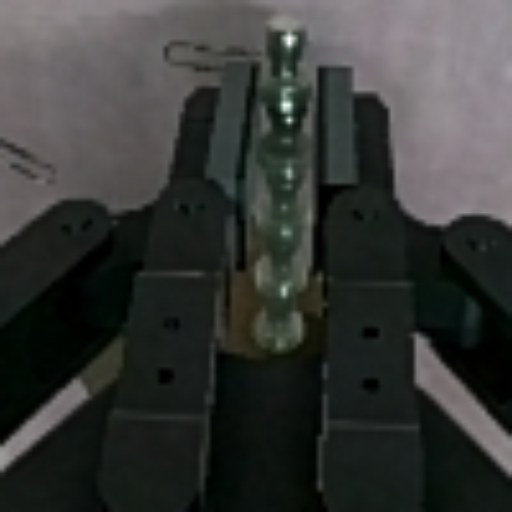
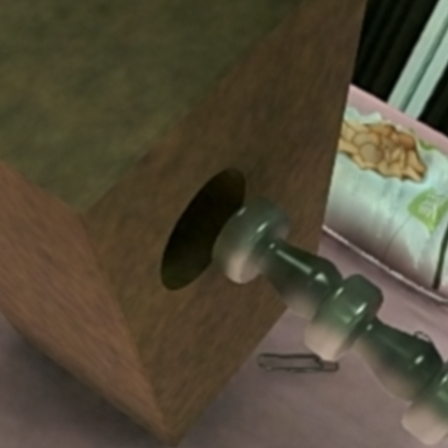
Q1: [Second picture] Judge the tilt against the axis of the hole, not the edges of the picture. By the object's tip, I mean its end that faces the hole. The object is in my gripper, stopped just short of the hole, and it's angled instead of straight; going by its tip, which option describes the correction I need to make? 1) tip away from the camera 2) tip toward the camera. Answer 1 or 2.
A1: 1

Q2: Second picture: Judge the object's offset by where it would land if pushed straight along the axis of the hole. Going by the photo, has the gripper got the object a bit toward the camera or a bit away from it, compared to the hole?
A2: A bit away from the camera, 4.8 mm.

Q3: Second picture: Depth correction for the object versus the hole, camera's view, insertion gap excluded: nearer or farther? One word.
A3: nearer

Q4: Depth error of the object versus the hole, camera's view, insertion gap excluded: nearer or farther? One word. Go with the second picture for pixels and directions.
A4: farther

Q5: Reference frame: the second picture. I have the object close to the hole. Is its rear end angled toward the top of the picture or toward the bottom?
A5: Bottom

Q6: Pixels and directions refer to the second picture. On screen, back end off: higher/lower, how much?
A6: Lower, 5.5°

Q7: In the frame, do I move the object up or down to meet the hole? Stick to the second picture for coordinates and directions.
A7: down

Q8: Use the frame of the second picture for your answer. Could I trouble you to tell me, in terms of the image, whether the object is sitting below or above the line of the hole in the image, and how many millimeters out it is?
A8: Above, 2.4 mm
